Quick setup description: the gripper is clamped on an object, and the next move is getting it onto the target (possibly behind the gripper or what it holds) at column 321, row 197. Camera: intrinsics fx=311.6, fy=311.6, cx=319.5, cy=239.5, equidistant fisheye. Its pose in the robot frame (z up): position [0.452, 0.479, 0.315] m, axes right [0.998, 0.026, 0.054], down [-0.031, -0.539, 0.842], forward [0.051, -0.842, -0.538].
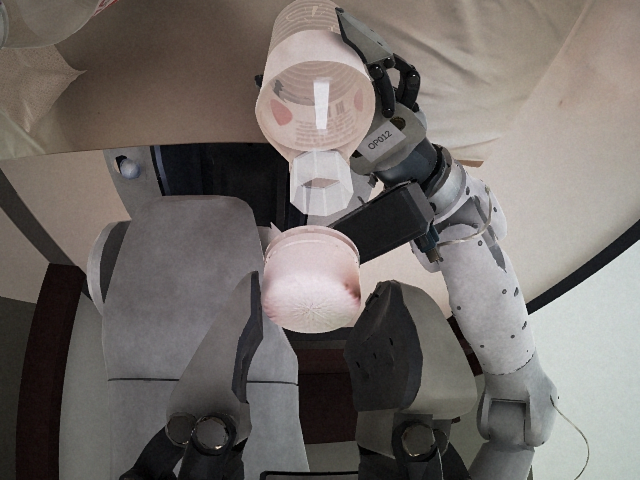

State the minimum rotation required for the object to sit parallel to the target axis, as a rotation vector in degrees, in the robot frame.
[16, 3, 0]
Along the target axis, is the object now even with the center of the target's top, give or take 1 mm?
No
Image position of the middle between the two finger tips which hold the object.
(312, 272)
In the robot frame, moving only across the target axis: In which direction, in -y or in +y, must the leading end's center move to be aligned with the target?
-y
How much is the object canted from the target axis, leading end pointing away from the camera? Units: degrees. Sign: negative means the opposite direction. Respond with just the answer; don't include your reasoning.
17
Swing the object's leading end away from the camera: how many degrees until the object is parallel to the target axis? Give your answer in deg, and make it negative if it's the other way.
-17
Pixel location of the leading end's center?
(312, 262)
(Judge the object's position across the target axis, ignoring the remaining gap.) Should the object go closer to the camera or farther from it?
Farther
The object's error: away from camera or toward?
Toward the camera.
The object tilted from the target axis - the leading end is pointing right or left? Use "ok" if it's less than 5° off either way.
ok
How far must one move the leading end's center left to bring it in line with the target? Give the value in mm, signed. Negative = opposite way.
-5.2
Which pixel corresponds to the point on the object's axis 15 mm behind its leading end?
(311, 296)
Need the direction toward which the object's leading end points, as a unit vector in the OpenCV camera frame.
[0.00, -0.66, 0.76]
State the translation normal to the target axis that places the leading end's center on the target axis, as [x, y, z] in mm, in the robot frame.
[5.4, -4.6, 0.0]
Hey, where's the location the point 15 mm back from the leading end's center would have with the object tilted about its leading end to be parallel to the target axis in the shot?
(314, 302)
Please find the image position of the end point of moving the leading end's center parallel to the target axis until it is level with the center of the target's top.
(308, 190)
